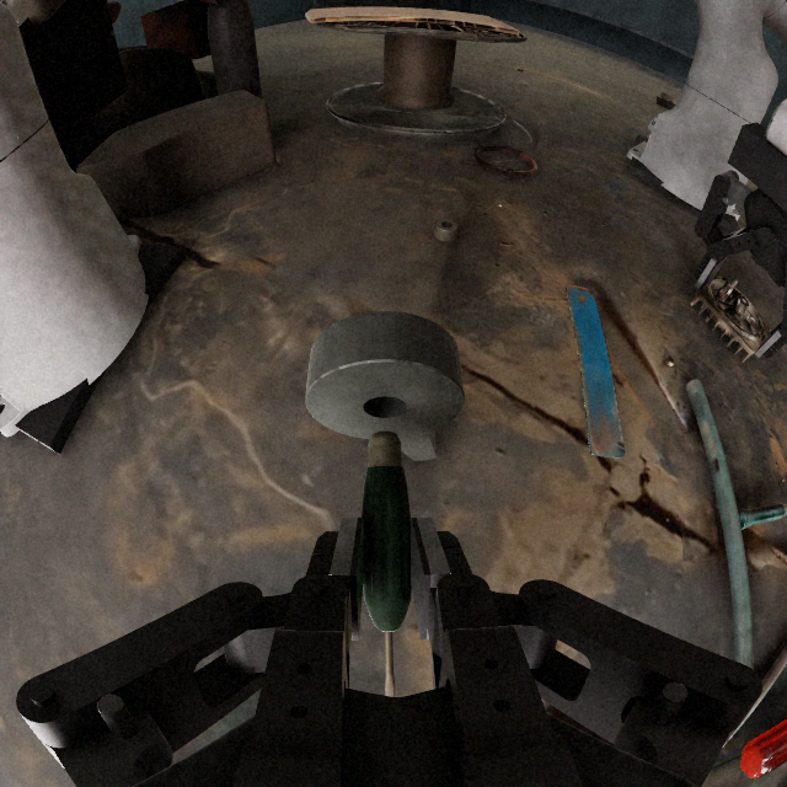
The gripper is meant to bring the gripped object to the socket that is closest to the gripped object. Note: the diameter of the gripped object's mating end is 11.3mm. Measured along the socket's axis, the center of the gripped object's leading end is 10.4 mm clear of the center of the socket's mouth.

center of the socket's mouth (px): (385, 407)
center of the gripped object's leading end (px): (384, 431)
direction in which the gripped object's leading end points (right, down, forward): [-0.02, -0.96, 0.28]
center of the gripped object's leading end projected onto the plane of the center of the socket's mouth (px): (384, 405)

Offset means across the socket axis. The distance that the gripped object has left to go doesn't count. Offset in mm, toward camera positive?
1.9 mm

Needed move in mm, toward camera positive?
-1.9 mm

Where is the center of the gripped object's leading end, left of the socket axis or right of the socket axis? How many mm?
left, 0.3 mm

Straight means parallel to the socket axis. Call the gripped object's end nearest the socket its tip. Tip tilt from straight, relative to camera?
15° toward the camera.

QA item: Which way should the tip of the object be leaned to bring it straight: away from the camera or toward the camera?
The tip should be leaned 15° away from the camera.
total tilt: 15 degrees
